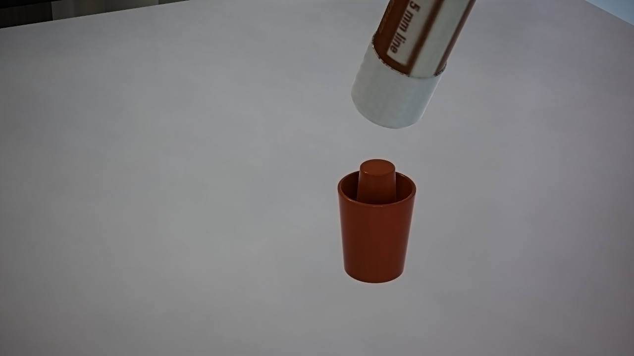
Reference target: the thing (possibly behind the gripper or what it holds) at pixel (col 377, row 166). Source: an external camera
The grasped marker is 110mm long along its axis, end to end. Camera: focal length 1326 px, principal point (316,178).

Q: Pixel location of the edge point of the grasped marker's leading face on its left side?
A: (349,93)

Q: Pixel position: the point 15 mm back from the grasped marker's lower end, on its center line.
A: (406,56)

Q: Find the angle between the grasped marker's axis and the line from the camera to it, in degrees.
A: 50.1

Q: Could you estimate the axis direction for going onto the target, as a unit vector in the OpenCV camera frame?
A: [-0.01, 0.88, 0.47]

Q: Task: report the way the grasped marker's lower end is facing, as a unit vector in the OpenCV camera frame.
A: [-0.28, 0.66, 0.70]

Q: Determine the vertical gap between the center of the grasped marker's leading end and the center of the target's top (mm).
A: 17.1

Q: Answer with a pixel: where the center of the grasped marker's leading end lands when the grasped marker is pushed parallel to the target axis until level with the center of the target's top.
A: (383,168)

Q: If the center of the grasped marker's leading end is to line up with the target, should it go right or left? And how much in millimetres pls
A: 1.5 mm left

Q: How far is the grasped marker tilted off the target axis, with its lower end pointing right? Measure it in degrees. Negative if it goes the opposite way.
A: -16.7

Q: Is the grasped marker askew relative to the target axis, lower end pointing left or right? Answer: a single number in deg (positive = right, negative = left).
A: -16.7

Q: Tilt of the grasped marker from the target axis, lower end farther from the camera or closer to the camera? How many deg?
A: 17.6 deg farther

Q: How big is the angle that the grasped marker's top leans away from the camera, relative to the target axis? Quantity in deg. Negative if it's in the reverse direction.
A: -17.6

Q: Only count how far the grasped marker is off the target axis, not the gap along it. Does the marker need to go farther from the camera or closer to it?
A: Farther from the camera, by 0.9 mm.

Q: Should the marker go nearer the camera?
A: No
